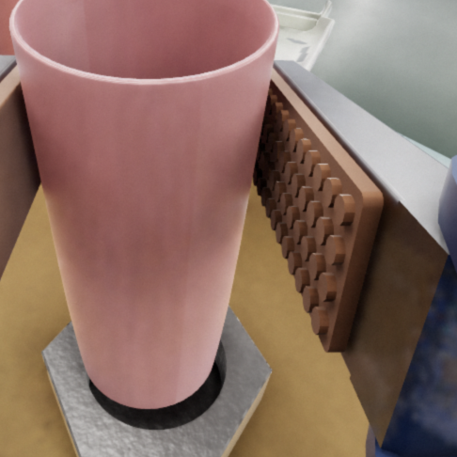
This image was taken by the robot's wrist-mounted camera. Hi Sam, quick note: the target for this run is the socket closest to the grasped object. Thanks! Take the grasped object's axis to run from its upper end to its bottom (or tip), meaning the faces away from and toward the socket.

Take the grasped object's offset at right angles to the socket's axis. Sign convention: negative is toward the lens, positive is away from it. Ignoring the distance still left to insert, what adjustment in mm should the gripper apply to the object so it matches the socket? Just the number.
-4
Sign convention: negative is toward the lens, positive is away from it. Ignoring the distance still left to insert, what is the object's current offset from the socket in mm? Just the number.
4
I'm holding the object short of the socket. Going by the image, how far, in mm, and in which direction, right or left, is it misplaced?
2 mm, left
